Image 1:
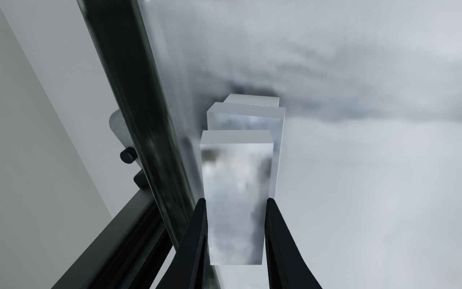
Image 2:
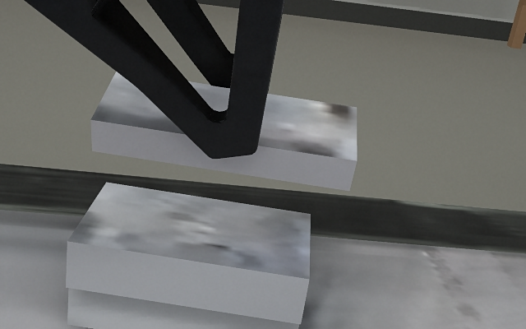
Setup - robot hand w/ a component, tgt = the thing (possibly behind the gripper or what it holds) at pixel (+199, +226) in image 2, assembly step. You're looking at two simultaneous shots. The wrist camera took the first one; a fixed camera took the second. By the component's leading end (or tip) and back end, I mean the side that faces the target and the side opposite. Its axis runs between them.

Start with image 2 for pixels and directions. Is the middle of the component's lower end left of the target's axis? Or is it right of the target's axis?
Right
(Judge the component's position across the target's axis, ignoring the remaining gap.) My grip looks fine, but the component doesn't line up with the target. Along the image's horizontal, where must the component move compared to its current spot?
To the left of it.
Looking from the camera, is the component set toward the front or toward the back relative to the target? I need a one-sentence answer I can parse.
It is set toward the front.
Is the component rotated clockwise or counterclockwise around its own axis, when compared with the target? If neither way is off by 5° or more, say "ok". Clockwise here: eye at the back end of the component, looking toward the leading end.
ok
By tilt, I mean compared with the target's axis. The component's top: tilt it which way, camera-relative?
Away from the camera.
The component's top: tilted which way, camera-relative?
Toward the camera.
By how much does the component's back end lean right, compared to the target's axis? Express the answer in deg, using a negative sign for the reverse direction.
-1
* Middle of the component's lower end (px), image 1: (235, 198)
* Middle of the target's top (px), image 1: (242, 169)
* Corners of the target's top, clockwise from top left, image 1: (205, 111), (284, 118), (273, 217), (212, 206)
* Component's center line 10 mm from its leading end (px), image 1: (236, 212)
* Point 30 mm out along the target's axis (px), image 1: (231, 201)
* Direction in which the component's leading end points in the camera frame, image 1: [0.00, -0.51, 0.86]
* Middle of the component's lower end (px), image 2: (227, 143)
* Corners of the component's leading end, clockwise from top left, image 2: (117, 100), (350, 136), (349, 191), (91, 151)
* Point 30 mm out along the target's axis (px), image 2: (208, 145)
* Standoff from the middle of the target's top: 33 mm
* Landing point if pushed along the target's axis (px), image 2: (215, 234)
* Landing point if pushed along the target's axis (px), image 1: (248, 162)
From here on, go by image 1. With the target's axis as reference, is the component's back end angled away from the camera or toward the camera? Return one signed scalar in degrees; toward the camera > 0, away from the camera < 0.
4
